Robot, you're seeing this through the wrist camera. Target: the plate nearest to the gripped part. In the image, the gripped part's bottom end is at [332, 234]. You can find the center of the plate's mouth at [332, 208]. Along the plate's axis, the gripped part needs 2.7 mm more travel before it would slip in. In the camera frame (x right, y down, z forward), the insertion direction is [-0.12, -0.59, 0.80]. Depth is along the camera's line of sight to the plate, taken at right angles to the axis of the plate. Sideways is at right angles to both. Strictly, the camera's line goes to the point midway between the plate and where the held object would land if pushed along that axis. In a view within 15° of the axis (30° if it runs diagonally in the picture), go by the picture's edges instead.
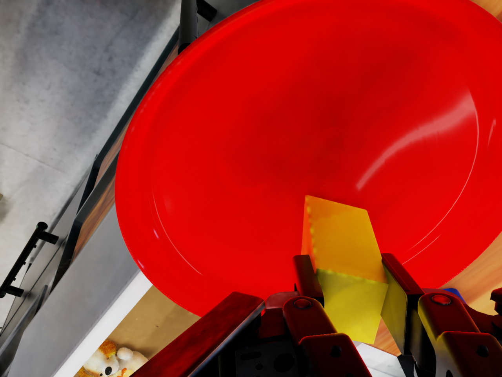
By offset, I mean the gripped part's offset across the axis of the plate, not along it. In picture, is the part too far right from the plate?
No

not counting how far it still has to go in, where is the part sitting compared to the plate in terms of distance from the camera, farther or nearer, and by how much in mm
farther, 12.4 mm

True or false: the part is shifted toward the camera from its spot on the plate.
False

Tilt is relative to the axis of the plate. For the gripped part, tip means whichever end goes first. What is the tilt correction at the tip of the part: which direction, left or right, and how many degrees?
Left, 7°
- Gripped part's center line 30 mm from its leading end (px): [343, 288]
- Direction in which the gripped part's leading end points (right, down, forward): [0.01, -0.62, 0.78]
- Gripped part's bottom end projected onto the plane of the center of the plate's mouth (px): [330, 230]
